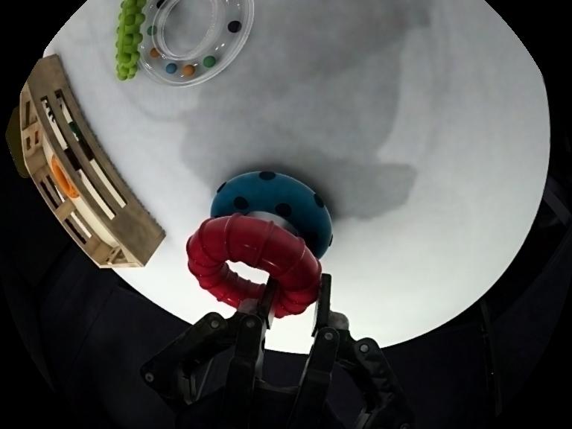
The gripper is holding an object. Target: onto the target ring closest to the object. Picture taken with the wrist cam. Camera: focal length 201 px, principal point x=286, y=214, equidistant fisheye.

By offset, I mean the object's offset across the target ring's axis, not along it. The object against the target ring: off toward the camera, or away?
away
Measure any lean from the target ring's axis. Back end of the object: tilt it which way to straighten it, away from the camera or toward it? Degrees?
Away from the camera, 3°
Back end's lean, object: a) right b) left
b
